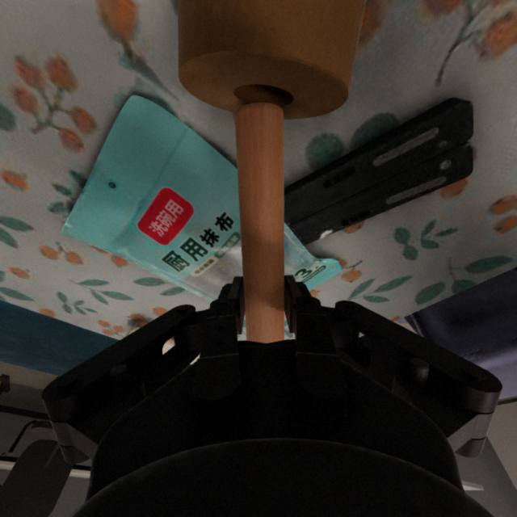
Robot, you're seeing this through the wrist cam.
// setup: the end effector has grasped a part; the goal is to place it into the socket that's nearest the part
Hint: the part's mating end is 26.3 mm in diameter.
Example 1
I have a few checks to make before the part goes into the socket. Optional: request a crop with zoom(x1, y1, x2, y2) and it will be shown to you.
zoom(130, 80, 400, 350)
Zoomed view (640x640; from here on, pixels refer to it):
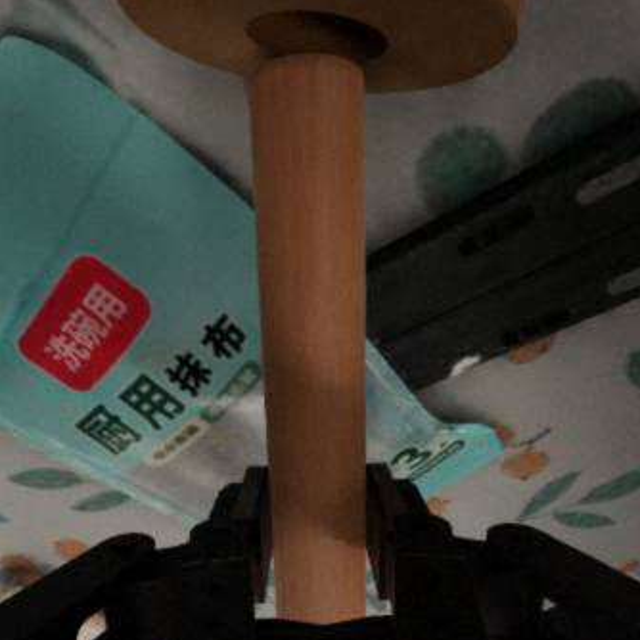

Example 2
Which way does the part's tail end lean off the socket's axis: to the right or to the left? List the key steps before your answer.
Leading end at (305, 69)
50 mm back along its center line: (312, 298)
If it were straight, that would be at (285, 297)
The difference has a component of 26.2 px to the right
At about 3.98 px/mm, that's 26.2 / 3.98 = 6.6 mm
Its tail end leans asin(6.6 / 50) = 8° that way, so its leading end points to the left
=> right

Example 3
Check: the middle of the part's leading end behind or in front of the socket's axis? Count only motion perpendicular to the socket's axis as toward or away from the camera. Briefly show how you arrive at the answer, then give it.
Leading end at (305, 69), socket at (317, 40)
Gap along the axis ≈ 2.9 mm
Pushed straight in, it lands at (306, 54)
Its miss has a component of 15.9 px away from the viewer
Scale that way ≈ 1.59 px/mm
Offset = 15.9 / 1.59 = 10.0 mm
=> behind

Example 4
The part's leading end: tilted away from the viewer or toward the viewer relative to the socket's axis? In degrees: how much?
1 deg away

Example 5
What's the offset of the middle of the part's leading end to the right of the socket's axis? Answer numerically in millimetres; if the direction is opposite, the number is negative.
-1.9

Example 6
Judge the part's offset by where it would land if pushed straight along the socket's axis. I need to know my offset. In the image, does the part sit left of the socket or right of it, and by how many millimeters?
Left of it, 1.9 mm
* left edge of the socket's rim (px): (245, 31)
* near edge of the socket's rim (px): (320, 11)
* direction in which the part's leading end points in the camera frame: [-0.03, -0.95, -0.30]
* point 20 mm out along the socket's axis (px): (307, 148)
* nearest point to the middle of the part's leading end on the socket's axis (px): (315, 56)
